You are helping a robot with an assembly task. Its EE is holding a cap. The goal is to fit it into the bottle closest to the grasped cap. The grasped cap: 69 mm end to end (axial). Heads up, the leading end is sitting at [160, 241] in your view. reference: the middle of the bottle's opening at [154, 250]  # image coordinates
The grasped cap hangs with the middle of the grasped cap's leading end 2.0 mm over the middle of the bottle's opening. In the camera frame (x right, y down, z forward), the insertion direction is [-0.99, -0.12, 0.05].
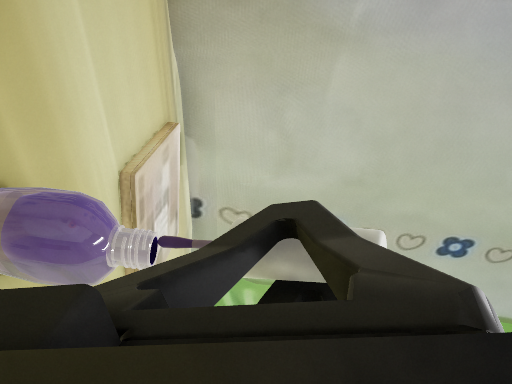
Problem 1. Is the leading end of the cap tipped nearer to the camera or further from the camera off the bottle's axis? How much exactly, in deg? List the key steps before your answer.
If it were straight, the cap would be seen about 76° from end-on
It's seen about 54° from end-on
Its back end leans 76 - 54 = 22° nearer to the camera, so its leading end points further from the camera
Answer: further, 22 deg
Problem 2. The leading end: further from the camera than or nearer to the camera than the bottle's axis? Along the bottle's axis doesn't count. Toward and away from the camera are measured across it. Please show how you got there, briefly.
Leading end at [160, 241], bottle at [154, 250]
Gap along the axis ≈ 2.0 mm
Pushed straight in, it lands at [154, 240]
Its miss has a component of 1.5 px nearer to the camera
Scale that way ≈ 0.79 px/mm
Offset = 1.5 / 0.79 = 1.9 mm
Answer: nearer
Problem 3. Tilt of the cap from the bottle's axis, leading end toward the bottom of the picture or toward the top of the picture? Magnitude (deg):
down, 2 deg
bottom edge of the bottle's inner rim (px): [151, 264]
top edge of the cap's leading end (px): [161, 234]
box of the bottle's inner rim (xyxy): [149, 236, 158, 264]
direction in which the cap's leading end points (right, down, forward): [-0.91, -0.02, 0.41]
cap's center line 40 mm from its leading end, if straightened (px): [286, 257]
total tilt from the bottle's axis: 22 deg
